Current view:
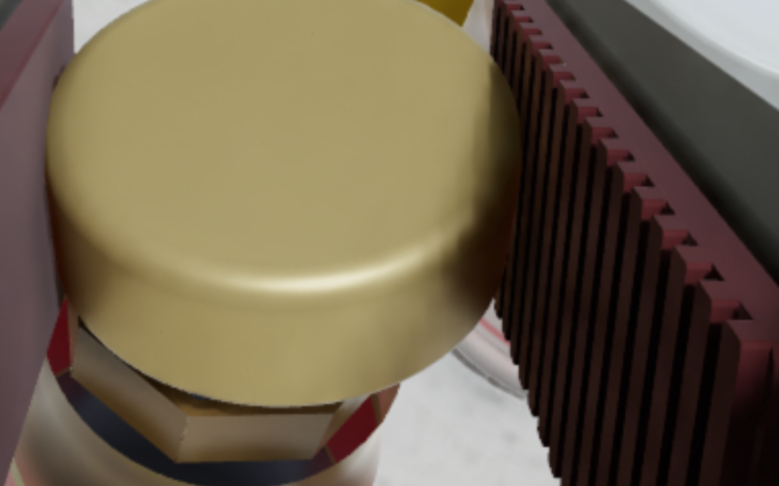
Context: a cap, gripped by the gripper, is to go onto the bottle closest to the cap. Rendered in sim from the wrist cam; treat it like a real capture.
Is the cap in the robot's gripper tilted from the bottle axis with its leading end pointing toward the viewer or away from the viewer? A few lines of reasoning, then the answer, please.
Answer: Leading end at (279, 234)
10 mm back along its center line: (281, 132)
If it were straight, that would be at (305, 155)
The difference has a component of 18.3 px away from the viewer
At about 11.62 px/mm, that's 18.3 / 11.62 = 1.6 mm
Its back end leans asin(1.6 / 10) = 9° that way, so its leading end points toward the viewer
So: toward
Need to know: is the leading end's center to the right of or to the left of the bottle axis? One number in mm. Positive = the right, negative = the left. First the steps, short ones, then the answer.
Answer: Leading end at (279, 234), bottle at (244, 262)
Gap along the axis ≈ 4.8 mm
Pushed straight on, it lands at (267, 267)
Its miss has a component of 23.7 px to the right
Scale that way ≈ 12.94 px/mm
Offset = 23.7 / 12.94 = 1.8 mm
So: +1.8
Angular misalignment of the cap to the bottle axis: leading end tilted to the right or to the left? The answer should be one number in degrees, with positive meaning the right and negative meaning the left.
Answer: +12
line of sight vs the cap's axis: 45 degrees
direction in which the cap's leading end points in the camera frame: [0.02, 0.63, 0.78]
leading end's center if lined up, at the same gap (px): (254, 229)
